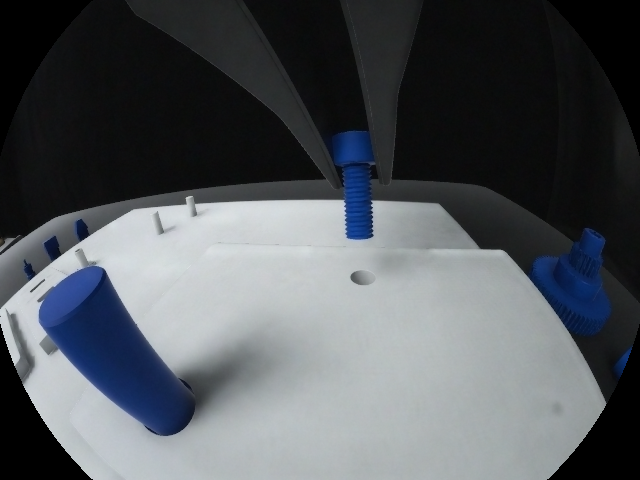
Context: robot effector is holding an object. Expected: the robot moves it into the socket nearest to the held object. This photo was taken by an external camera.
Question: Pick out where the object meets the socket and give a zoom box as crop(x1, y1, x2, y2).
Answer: crop(210, 90, 470, 350)
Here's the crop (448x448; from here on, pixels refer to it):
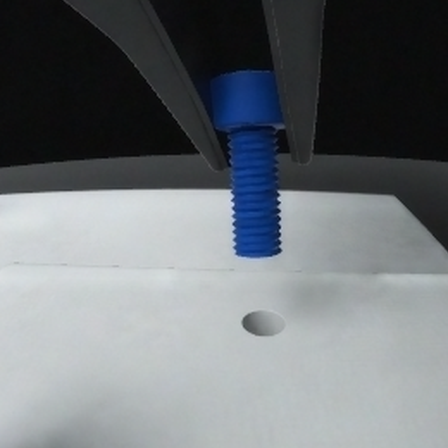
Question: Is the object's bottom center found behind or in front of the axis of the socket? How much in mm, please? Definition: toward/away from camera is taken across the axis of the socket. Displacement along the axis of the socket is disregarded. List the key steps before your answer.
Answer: Bottom at (257,252), socket at (263,322)
Gap along the axis ≈ 20.5 mm
Pushed straight in, it lands at (252,348)
Its miss has a component of 26.3 px toward the viewer
Scale that way ≈ 3.09 px/mm
Offset = 26.3 / 3.09 = 8.5 mm
Answer: 8.5 mm in front
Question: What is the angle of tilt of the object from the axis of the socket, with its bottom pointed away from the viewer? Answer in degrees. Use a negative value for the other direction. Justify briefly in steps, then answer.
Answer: If it were straight, the object would be seen about 63° from end-on
It's seen about 78° from end-on
Its rear end leans 78 - 63 = 15° away from the viewer, so its bottom points toward the viewer
Answer: -15
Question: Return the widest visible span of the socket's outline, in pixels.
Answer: 42
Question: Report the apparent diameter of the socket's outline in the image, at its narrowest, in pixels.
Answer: 26
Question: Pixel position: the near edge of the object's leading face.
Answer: (256,258)
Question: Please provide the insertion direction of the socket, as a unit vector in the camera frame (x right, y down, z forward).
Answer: [0.05, 0.89, 0.46]
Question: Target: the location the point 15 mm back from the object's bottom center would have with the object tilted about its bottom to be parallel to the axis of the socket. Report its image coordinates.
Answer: (259,162)
